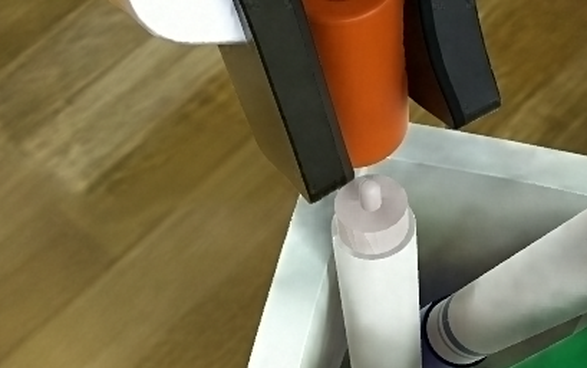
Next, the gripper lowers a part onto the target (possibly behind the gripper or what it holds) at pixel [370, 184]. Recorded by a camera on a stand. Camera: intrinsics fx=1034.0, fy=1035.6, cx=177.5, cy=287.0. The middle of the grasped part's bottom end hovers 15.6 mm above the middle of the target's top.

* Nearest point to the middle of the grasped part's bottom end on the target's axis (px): (376, 126)
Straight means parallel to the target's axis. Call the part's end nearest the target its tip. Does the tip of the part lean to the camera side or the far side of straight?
It leans to the far side, by 3.5°.
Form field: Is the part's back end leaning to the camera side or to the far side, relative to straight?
The back end leans 3.5° to the camera side.
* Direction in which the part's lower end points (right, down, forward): [0.20, 0.41, 0.89]
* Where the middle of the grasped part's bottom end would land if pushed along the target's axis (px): (349, 181)
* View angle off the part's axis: 33.3 deg
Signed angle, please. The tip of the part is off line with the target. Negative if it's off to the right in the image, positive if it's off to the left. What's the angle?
-4.9°
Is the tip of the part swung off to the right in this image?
Yes.
